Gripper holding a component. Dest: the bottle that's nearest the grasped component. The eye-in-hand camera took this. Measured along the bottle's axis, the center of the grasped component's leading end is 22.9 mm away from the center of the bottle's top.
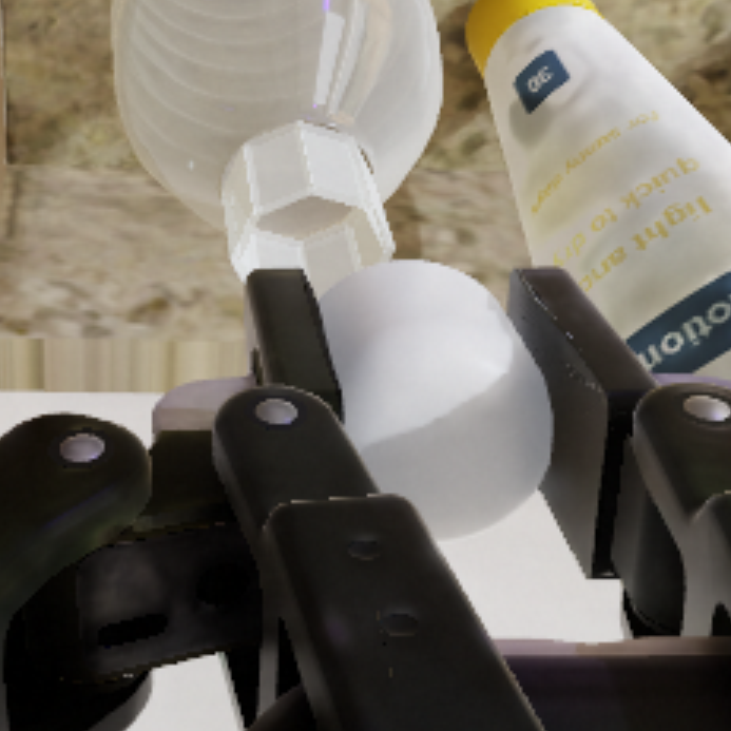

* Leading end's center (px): (403, 363)
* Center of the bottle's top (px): (312, 254)
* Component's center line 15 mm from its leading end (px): (427, 417)
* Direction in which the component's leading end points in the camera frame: [0.01, -0.26, 0.97]
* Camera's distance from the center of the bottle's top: 19.1 cm
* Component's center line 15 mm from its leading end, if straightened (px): (426, 446)
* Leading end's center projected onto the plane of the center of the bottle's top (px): (374, 259)
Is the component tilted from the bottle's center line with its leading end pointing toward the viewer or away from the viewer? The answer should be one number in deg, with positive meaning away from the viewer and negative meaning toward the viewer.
15
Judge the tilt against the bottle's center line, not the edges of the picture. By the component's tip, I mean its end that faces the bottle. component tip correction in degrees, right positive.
3
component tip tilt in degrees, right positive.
-3
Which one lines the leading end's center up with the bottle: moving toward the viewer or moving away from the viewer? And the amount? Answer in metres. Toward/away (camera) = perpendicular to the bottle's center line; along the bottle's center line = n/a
0.0031 m toward
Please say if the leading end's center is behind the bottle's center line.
Yes
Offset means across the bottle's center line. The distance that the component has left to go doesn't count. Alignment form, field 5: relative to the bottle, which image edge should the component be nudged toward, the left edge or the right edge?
Left edge
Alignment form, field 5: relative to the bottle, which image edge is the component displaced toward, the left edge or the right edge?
Right edge
